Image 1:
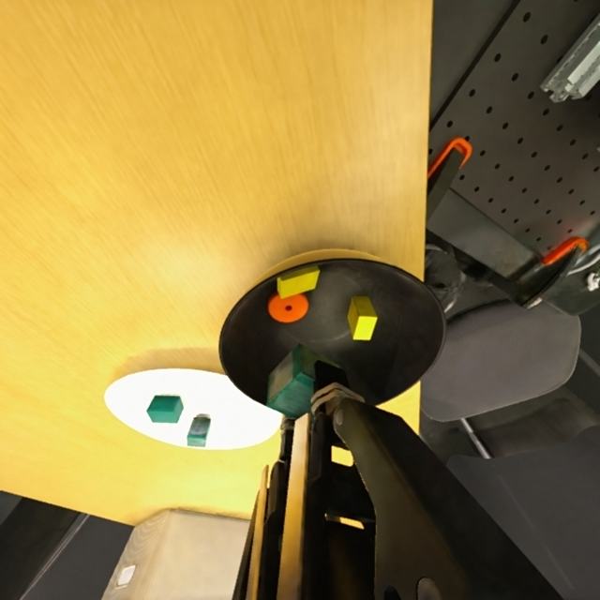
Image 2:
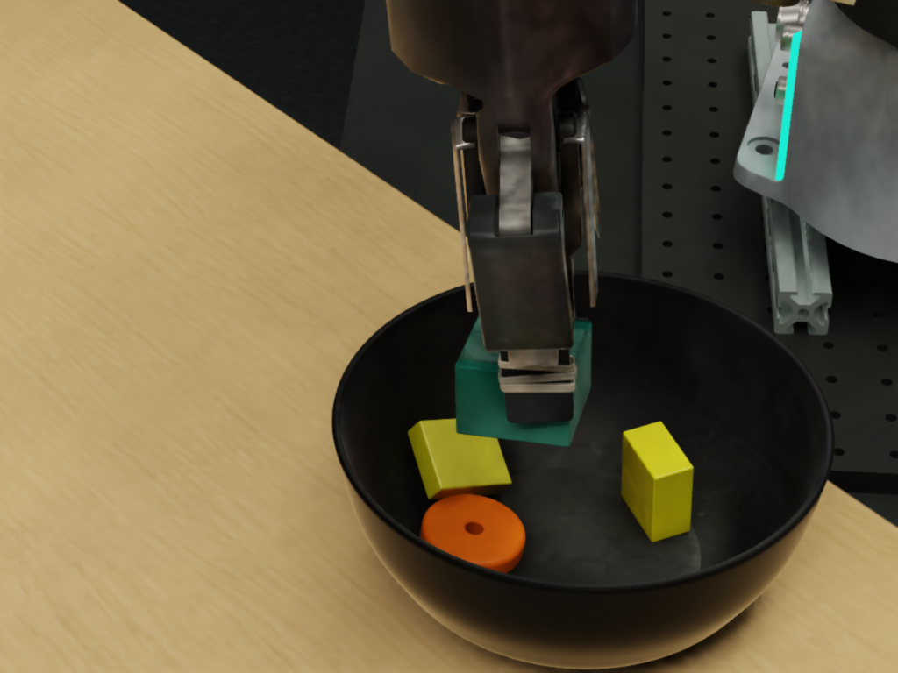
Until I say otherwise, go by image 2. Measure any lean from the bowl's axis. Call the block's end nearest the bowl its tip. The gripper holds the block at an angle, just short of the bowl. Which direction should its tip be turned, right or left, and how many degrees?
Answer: Left, 2 degrees

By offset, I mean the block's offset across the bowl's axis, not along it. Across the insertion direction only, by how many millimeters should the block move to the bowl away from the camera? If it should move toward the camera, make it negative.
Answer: +9.5 mm

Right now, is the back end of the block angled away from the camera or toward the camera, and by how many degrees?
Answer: Away from the camera, 6 degrees

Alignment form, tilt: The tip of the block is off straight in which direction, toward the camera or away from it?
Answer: The tip is off straight by 6° toward the camera.

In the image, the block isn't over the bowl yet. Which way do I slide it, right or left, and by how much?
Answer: Right, 19.9 mm
